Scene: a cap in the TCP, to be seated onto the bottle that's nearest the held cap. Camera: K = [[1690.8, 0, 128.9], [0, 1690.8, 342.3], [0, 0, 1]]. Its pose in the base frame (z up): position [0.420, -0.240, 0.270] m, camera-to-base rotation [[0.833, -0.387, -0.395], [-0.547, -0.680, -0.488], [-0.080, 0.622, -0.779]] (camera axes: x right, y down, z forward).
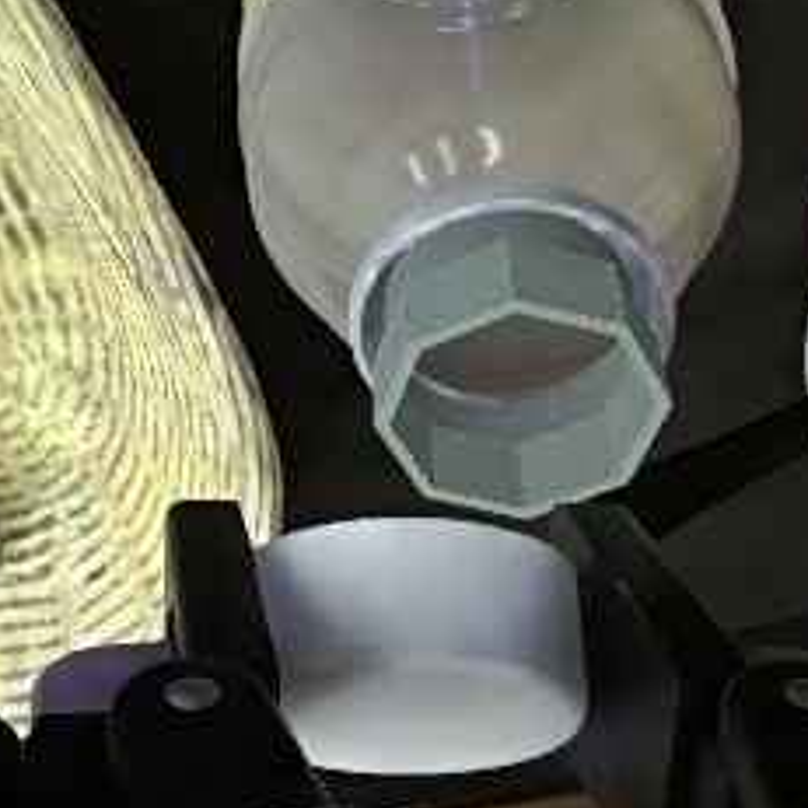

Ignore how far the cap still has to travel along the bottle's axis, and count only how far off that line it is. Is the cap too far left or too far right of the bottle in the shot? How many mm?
Left, 13 mm

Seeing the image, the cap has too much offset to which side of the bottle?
The left

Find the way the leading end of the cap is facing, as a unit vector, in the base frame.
[0.18, 0.32, -0.93]

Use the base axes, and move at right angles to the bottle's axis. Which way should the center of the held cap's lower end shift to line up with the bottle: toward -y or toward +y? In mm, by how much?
+y, 3 mm

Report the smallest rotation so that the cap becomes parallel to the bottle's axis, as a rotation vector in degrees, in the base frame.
[-19, 11, 0]

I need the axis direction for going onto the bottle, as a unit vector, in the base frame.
[0.00, 0.00, -1.00]

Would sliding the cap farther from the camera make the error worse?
Yes

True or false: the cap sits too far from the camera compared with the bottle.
True

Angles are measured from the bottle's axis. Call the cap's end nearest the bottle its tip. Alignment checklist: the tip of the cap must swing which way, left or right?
left

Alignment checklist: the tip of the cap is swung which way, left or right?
right

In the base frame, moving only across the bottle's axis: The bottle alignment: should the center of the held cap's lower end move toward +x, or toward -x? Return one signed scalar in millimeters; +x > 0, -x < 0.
+16

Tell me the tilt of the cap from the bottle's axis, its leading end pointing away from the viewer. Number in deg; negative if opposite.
-21

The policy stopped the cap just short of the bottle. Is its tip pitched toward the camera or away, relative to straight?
Its tip is pitched toward the camera.

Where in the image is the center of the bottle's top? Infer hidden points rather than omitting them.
(522, 416)

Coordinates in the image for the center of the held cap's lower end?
(399, 587)

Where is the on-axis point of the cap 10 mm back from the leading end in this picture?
(403, 686)

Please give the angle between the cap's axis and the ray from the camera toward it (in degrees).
68 degrees

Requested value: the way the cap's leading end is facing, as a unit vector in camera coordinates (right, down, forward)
[0.05, -0.87, 0.50]

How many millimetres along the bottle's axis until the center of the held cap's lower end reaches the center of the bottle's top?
13 mm

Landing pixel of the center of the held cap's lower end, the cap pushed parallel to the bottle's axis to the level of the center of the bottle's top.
(394, 495)
